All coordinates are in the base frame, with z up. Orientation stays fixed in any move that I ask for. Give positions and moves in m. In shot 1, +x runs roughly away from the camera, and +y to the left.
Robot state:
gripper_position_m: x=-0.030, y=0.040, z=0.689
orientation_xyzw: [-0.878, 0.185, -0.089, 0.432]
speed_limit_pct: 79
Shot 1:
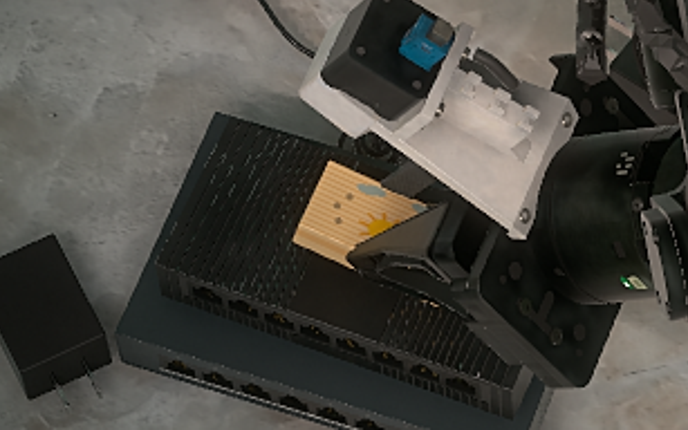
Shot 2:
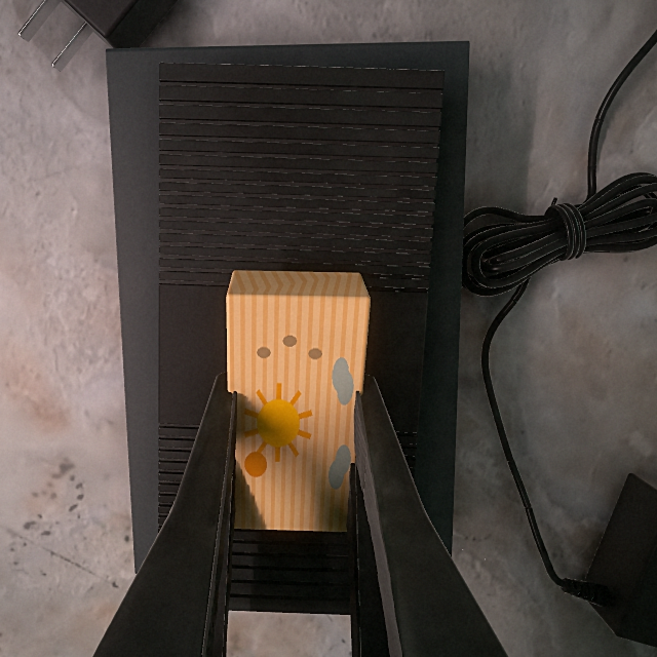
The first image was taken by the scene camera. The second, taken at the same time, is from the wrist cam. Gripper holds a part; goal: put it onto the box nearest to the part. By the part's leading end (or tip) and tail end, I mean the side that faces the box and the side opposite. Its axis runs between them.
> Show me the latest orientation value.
[-0.878, 0.185, -0.089, 0.432]

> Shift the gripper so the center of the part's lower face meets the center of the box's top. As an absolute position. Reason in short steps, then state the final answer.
Now at x=-0.030, y=0.040, z=0.689
Move by x=0.001, y=0.005, z=-0.008
x: -0.030 + 0.001 = -0.029
y: 0.040 + 0.005 = 0.045
z: 0.689 - 0.008 = 0.681
=> x=-0.029, y=0.045, z=0.681

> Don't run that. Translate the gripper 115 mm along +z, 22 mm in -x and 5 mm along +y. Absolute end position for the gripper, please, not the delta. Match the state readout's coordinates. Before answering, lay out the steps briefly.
Now at x=-0.030, y=0.040, z=0.689
Move by x=-0.022, y=0.005, z=0.115
x: -0.030 - 0.022 = -0.052
y: 0.040 + 0.005 = 0.045
z: 0.689 + 0.115 = 0.804
=> x=-0.052, y=0.045, z=0.804
